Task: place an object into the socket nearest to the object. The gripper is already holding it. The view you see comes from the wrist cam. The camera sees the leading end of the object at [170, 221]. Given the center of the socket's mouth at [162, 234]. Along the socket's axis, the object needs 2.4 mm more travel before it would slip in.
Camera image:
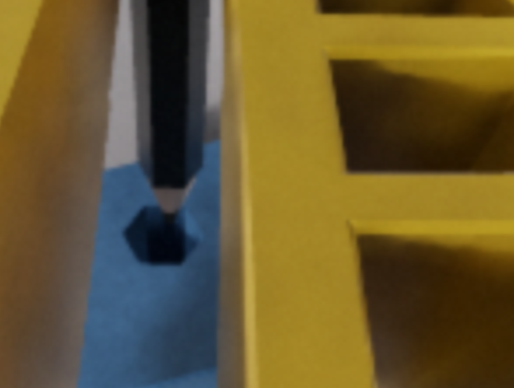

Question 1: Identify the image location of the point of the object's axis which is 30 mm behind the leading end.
[170, 71]
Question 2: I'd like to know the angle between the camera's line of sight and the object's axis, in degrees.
30°
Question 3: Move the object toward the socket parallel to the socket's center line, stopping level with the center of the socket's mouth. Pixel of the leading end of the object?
[170, 231]
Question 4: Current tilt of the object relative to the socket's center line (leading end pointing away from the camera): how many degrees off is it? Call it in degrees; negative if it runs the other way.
+2
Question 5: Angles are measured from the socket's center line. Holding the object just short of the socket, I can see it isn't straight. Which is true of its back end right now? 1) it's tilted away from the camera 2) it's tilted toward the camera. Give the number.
2
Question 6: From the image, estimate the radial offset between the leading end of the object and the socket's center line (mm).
1.1 mm
